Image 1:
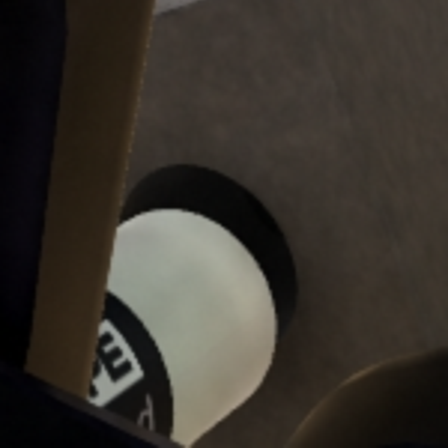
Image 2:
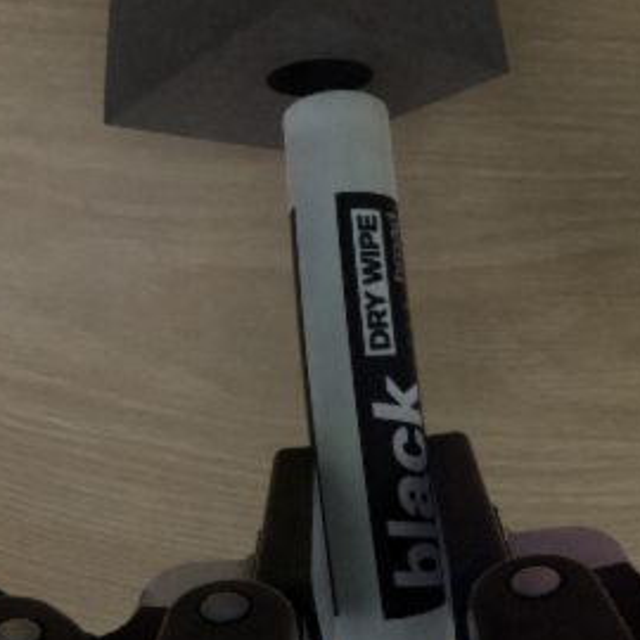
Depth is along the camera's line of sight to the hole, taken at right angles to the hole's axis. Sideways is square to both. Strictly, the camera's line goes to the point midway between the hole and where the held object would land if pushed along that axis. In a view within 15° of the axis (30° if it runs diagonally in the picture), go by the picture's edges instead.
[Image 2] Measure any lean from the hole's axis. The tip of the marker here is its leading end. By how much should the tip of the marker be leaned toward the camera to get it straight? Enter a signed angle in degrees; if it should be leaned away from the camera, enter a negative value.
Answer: 10°
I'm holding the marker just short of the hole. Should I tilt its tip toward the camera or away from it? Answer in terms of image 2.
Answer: Toward the camera.
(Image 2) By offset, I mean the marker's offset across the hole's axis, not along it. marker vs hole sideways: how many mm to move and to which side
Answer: 2 mm, left
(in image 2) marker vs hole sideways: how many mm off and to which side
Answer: 2 mm, right
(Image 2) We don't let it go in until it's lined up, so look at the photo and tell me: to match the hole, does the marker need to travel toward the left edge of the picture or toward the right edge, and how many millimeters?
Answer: Toward the left edge, 2 mm
